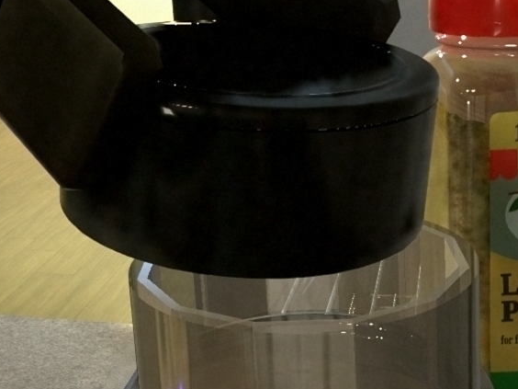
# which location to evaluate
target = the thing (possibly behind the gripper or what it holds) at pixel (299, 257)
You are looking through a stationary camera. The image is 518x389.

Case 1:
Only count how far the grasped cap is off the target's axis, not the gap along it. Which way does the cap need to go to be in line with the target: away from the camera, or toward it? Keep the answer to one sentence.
It needs to go toward the camera.
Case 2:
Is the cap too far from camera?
Yes
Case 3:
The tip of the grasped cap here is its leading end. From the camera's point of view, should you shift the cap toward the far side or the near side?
The near side
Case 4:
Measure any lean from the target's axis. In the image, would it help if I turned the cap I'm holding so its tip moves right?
Yes
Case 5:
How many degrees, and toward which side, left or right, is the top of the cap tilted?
7 degrees, right
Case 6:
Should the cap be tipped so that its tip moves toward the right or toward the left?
Its tip should move toward the right.
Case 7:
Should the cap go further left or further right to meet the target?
right
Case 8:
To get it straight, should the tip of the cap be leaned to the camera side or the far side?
Lean it 5° to the camera side.
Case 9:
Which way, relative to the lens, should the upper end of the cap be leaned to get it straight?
Away from the lens
